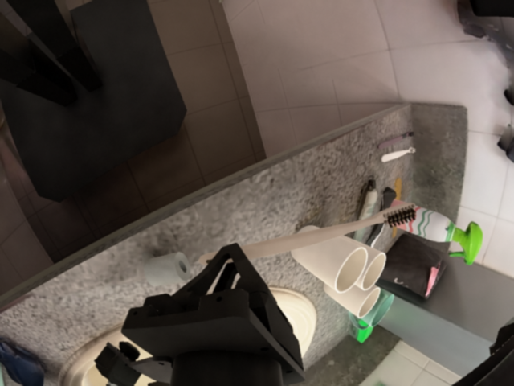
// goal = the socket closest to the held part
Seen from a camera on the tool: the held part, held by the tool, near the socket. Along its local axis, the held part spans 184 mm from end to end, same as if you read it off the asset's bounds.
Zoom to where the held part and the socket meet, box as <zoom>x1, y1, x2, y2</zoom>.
<zoom>160, 210, 260, 310</zoom>
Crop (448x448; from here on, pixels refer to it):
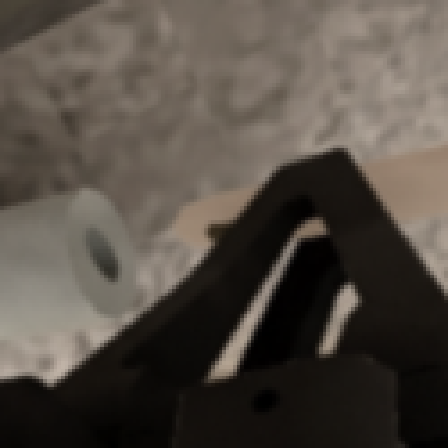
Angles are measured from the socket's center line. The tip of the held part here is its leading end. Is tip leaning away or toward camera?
away
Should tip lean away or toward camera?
toward
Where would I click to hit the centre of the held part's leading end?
(179,229)
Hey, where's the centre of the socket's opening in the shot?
(102,254)
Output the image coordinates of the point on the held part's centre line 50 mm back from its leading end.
(406,186)
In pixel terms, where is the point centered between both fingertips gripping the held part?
(329,188)
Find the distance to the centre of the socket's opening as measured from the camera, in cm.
21.4 cm
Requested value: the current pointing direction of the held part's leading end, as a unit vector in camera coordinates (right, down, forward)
[-0.92, 0.28, 0.28]
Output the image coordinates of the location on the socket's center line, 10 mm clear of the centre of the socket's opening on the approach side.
(143,245)
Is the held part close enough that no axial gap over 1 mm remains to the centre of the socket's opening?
no
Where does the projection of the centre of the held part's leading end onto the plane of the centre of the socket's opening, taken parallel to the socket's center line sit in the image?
(99,247)
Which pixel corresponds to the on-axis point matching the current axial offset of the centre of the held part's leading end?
(182,236)
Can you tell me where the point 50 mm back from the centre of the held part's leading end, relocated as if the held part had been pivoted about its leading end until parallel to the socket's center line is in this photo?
(415,169)
